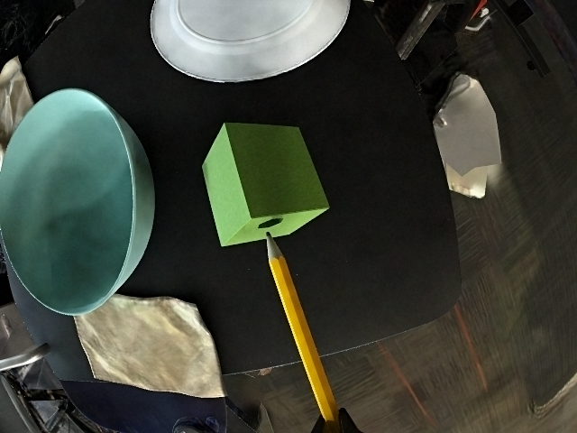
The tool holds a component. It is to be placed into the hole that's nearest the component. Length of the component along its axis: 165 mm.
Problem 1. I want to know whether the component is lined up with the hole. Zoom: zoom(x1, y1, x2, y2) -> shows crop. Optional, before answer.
zoom(210, 190, 310, 290)
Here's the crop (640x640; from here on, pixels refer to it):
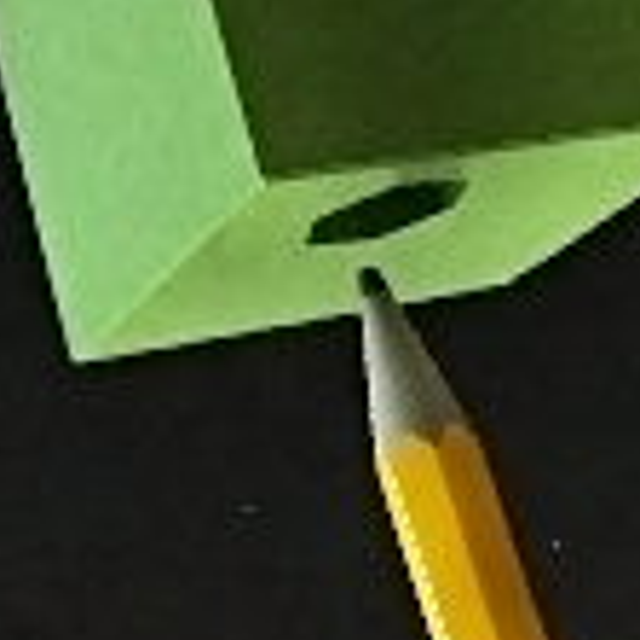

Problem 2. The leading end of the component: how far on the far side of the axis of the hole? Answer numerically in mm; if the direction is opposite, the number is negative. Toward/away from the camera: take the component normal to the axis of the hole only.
-2.5

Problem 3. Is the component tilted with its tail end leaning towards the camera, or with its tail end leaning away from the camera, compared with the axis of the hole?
Towards

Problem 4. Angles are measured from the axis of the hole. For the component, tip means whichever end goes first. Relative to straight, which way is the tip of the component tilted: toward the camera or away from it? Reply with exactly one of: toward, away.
away

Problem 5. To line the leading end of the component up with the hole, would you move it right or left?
Right

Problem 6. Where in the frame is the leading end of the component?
(366, 267)

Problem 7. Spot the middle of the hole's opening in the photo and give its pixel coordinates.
(386, 213)

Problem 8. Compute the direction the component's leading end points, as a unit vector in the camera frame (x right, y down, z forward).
[-0.32, -0.89, 0.34]

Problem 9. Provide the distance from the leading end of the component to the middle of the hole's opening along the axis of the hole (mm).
4.2

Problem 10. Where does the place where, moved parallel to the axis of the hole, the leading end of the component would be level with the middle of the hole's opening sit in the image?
(350, 216)

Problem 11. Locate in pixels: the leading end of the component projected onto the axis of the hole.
(402, 264)

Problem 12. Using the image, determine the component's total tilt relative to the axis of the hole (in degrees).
6
